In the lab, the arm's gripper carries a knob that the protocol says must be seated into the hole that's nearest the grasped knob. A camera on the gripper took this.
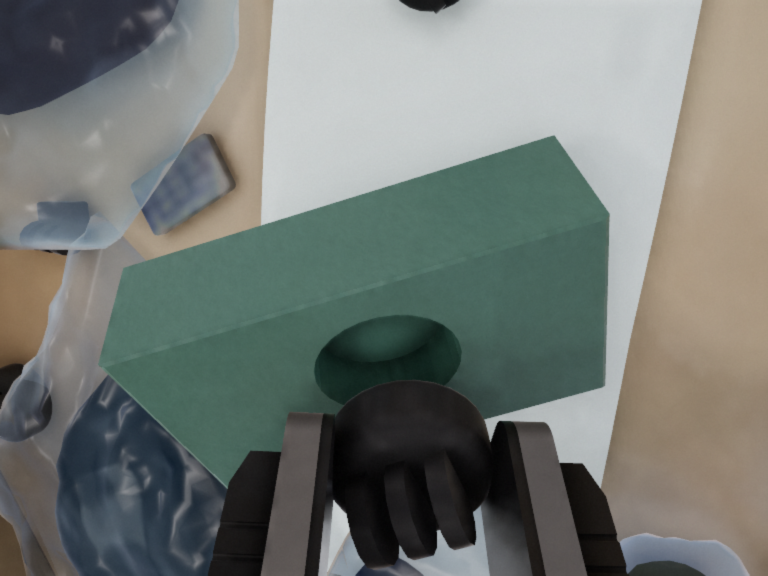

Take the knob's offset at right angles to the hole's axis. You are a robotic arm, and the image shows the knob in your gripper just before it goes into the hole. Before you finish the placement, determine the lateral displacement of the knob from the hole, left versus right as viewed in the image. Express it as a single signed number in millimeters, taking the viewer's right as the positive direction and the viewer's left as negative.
+0.9 mm

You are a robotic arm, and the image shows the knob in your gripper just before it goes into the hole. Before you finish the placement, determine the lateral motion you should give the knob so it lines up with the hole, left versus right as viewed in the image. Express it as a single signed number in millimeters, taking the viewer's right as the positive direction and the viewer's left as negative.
-0.9 mm

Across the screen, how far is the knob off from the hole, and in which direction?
0.9 mm to the right

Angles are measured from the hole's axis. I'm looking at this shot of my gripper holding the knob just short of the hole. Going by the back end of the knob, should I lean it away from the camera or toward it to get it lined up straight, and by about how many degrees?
Away from the camera, 14.1°

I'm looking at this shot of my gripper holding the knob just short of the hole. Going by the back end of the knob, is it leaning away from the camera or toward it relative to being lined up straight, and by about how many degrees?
Toward the camera, 14.1°

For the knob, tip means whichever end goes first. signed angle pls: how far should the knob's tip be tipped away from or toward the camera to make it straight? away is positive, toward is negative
-14.1°

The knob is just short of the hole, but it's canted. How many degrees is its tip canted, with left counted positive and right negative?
-6.3°

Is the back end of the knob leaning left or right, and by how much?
Left, 6.3°

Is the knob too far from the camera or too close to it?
Too far from the camera, by 1.5 mm.
